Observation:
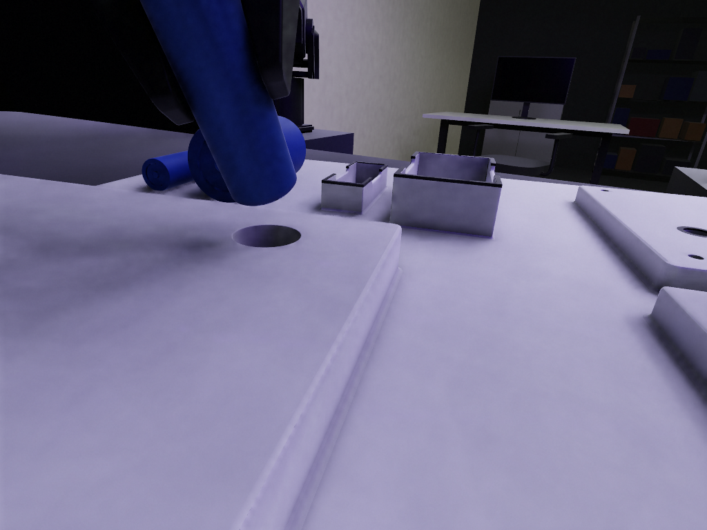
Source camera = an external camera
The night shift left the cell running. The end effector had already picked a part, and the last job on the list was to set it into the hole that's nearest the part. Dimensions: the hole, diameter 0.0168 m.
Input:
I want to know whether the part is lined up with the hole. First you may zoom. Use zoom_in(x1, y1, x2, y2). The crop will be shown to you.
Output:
zoom_in(70, 0, 480, 410)
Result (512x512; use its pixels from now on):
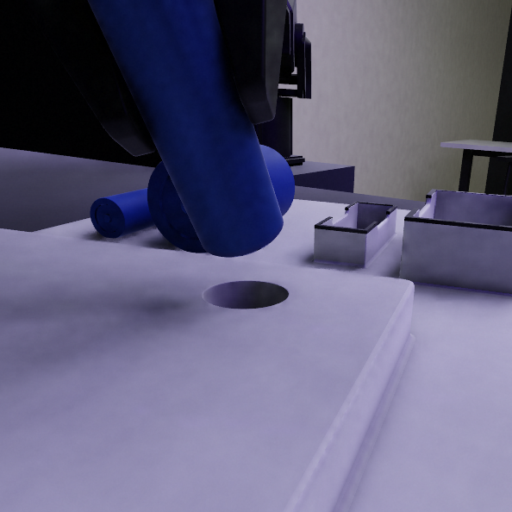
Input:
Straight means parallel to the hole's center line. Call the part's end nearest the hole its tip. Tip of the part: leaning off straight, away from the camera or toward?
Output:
Away
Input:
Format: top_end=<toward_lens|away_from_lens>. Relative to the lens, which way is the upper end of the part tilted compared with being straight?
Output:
top_end=toward_lens
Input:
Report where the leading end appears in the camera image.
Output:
(243, 232)
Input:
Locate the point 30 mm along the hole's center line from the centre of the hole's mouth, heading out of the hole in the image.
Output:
(240, 134)
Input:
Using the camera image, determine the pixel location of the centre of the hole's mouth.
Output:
(246, 293)
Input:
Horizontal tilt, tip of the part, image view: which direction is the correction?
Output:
Left
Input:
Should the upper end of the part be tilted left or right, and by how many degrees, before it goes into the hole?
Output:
Right, 16 degrees
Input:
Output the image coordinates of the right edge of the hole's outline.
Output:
(288, 292)
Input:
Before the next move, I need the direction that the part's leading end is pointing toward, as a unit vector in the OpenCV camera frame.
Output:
[0.17, 0.69, 0.71]
